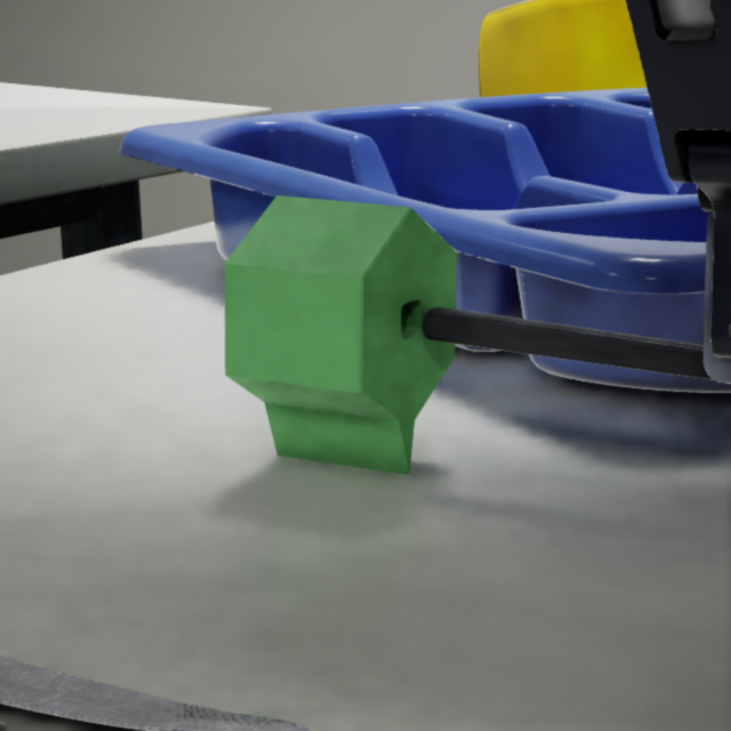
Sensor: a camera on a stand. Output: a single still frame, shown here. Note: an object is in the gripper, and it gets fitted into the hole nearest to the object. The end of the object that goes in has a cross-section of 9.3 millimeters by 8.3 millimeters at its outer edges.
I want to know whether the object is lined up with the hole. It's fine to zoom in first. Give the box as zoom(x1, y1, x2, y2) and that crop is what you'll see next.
zoom(370, 210, 550, 390)
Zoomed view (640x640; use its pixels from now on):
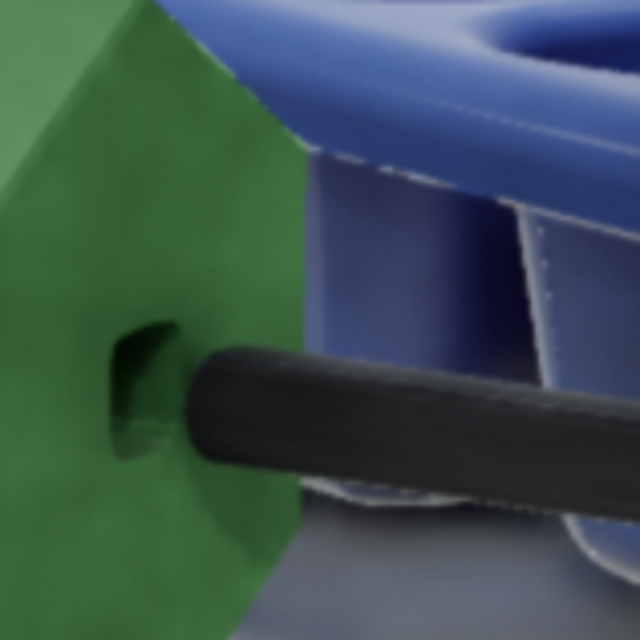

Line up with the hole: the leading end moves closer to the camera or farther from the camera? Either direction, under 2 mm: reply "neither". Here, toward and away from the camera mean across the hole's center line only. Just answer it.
Closer

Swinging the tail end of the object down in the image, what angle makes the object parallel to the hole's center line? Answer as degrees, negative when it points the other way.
-2

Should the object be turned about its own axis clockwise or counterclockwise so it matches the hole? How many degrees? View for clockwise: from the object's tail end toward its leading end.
6° counterclockwise

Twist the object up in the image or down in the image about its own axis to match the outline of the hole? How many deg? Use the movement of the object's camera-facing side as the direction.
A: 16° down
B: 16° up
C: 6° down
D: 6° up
C
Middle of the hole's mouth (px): (145, 390)
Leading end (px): (205, 398)
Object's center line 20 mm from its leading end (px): (461, 438)
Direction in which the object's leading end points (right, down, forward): [-0.87, -0.15, 0.47]
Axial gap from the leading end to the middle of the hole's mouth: 2 mm
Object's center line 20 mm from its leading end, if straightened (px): (461, 428)
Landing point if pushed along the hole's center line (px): (178, 395)
